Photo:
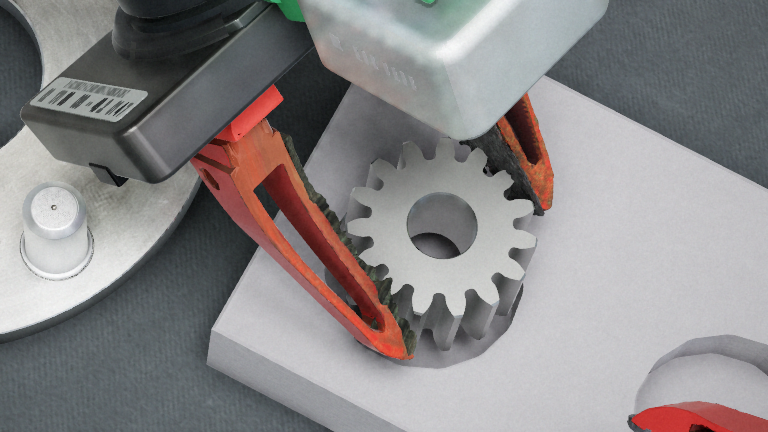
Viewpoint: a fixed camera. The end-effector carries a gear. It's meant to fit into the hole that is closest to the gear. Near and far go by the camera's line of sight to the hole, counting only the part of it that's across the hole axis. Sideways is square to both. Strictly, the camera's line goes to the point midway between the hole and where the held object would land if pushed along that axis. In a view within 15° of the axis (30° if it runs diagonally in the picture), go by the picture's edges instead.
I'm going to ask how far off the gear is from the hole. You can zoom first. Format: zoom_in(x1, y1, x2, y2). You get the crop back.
zoom_in(280, 60, 610, 390)
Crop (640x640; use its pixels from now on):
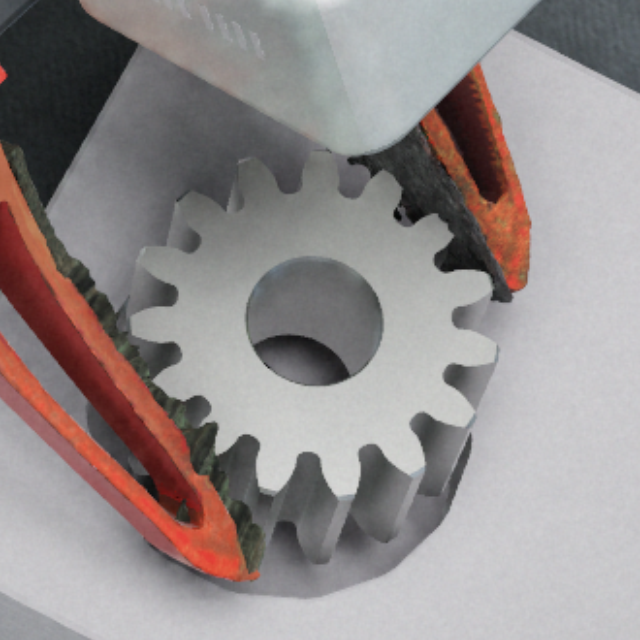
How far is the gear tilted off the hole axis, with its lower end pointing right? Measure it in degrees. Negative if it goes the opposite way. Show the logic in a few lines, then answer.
Lower end at (290, 395)
20 mm back along its center line: (309, 336)
If it were straight, that would be at (314, 337)
The difference has a component of 5.1 px left
At about 8.78 px/mm, that's 5.1 / 8.78 = 0.6 mm
Its tail end leans asin(0.6 / 20) = 2° that way, so its lower end points right
So: 2
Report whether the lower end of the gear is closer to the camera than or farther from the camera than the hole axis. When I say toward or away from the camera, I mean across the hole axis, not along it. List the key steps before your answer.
Lower end at (290, 395), hole at (280, 411)
Gap along the axis ≈ 0.9 mm
Pushed straight in, it lands at (289, 397)
Its miss has a component of 16.8 px farther from the camera
Scale that way ≈ 7.91 px/mm
Offset = 16.8 / 7.91 = 2.1 mm
So: Farther
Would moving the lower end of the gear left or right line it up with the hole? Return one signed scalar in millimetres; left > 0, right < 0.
0.4
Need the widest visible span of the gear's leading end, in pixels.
357 px
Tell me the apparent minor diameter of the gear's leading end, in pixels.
333 px
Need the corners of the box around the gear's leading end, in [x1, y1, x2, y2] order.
[111, 230, 466, 565]
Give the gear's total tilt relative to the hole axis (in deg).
2 degrees
